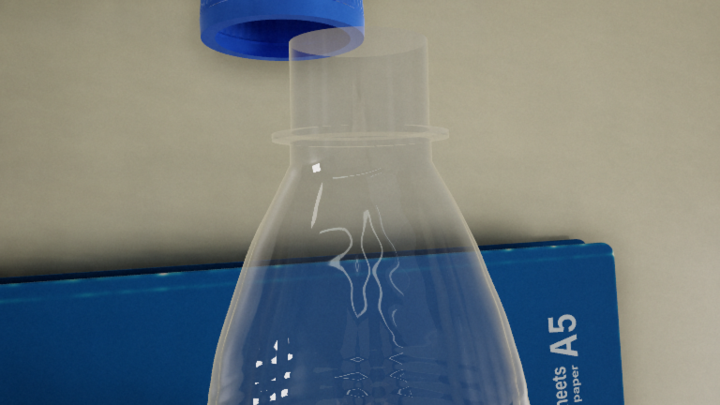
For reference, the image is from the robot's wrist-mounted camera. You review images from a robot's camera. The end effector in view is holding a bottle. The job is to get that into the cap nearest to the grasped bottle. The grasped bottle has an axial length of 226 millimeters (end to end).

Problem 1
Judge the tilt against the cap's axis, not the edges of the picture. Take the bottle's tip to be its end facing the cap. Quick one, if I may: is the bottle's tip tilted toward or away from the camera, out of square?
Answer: Toward
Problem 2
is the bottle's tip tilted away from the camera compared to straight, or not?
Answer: no
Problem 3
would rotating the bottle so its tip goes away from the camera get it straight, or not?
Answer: yes
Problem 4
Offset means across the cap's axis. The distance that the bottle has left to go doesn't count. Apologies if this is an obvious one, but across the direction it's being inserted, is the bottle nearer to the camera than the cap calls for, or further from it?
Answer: nearer
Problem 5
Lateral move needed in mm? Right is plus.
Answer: -14 mm
